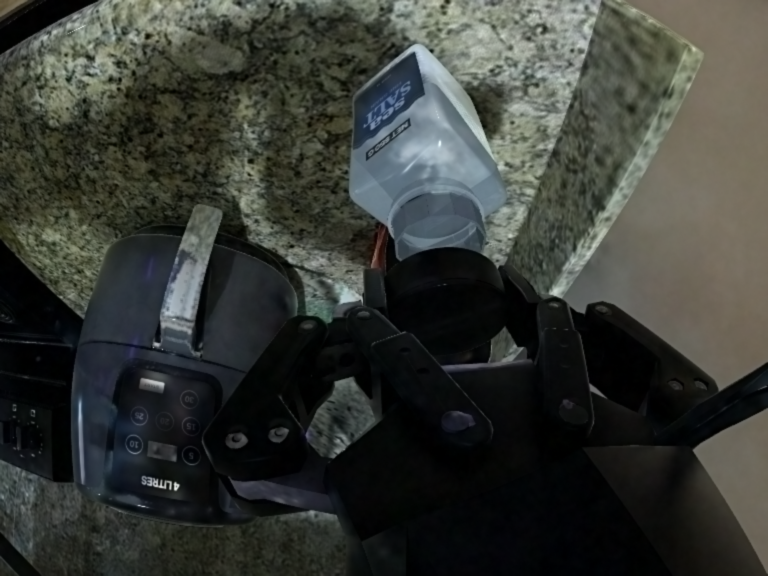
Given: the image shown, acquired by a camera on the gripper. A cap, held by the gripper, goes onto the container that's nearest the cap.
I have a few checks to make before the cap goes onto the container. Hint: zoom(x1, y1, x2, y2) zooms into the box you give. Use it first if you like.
zoom(330, 170, 550, 390)
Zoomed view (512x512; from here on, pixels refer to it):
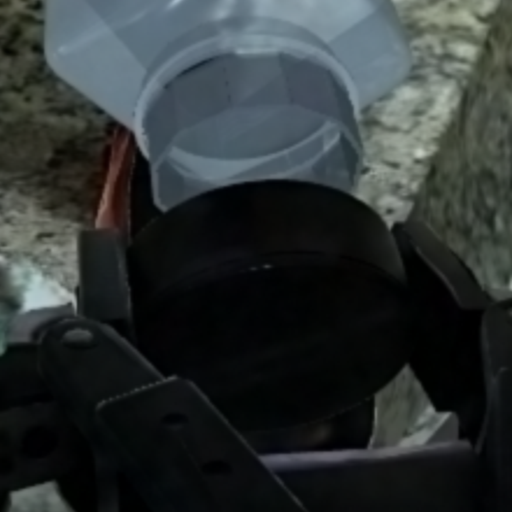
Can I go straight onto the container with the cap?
No. Swing the cap's tail end 6° away from the camera, pivoting on its leading end. Shift the cap 3.0 mm right and 12.8 mm away from the camera. Then guide it straight on.
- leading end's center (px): [258, 279]
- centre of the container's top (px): [258, 178]
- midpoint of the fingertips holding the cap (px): [252, 262]
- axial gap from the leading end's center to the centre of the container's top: 34.1 mm
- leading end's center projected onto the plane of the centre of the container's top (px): [239, 144]
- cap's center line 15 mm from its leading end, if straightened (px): [268, 348]
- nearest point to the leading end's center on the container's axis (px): [278, 309]
